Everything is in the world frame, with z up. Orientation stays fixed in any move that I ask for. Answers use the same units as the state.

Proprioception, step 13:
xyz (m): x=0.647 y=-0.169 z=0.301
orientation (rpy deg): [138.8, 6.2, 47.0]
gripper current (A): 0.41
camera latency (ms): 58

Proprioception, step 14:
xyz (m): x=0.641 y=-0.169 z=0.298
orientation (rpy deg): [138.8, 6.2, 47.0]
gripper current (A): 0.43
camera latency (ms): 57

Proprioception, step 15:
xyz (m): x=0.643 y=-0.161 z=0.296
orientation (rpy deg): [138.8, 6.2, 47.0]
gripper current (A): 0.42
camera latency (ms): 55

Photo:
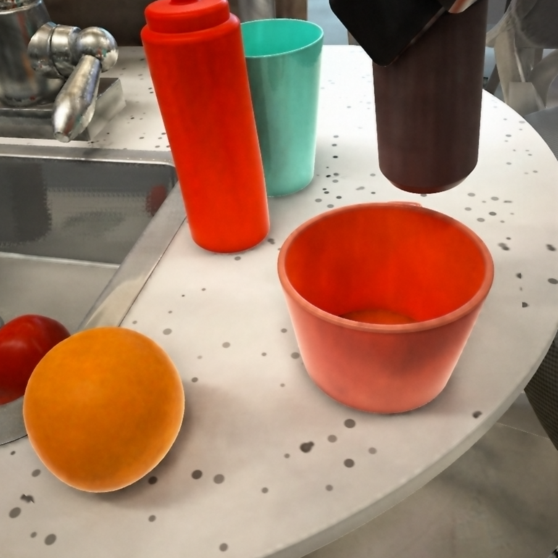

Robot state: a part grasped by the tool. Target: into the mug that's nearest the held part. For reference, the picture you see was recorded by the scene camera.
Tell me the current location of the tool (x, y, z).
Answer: x=0.643 y=-0.161 z=0.296
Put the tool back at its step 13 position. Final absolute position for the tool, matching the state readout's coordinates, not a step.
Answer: x=0.647 y=-0.169 z=0.301
